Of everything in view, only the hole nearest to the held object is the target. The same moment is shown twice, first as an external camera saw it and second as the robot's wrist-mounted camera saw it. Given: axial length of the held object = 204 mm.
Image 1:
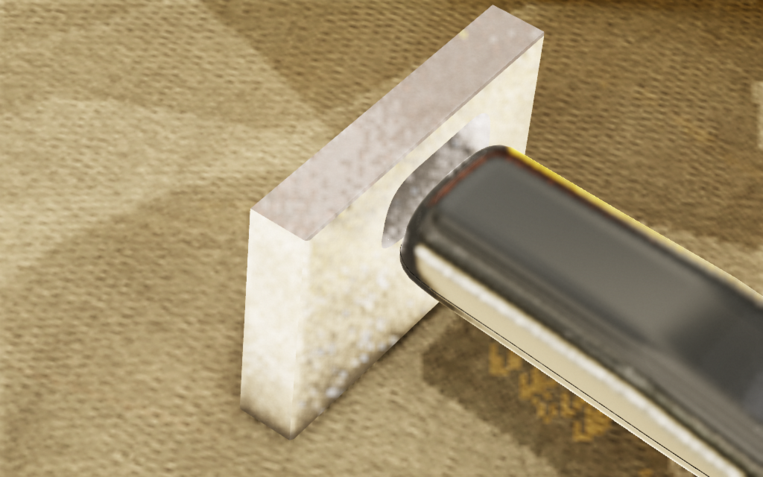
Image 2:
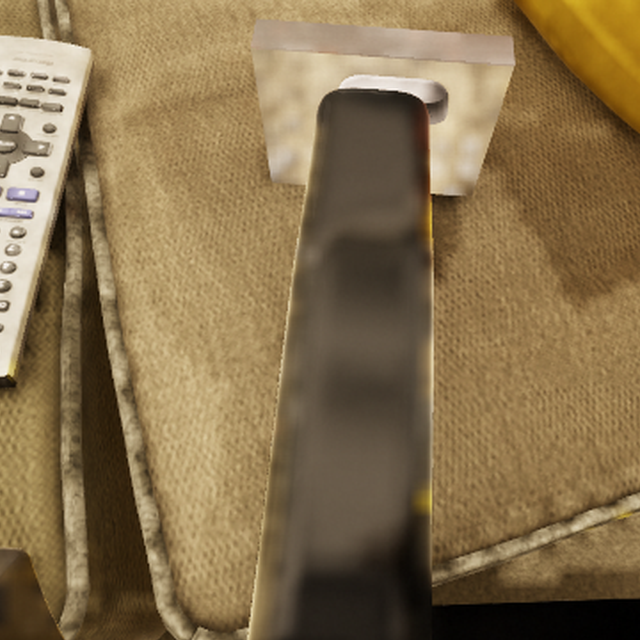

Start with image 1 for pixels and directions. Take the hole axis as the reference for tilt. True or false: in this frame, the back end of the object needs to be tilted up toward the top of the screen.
True
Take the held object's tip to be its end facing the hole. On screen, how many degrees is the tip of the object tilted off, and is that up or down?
3°, up
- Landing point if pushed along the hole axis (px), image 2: (374, 94)
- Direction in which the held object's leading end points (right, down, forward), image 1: [-0.79, -0.52, 0.32]
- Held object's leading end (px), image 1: (440, 196)
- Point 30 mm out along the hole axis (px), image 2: (389, 160)
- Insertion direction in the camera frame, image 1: [-0.80, -0.47, 0.38]
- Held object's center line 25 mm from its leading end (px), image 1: (526, 250)
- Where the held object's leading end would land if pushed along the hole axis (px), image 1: (421, 185)
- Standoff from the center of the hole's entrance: 5.4 mm
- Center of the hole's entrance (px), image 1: (438, 179)
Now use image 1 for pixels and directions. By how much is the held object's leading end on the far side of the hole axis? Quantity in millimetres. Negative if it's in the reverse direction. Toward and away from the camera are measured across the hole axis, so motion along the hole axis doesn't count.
-7.0
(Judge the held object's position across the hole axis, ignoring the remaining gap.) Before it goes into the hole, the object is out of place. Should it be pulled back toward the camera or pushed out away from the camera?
Pushed out
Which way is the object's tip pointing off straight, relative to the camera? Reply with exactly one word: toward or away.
toward
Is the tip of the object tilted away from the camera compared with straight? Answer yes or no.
no
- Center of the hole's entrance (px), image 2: (392, 102)
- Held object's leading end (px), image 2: (374, 104)
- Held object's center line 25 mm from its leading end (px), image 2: (370, 157)
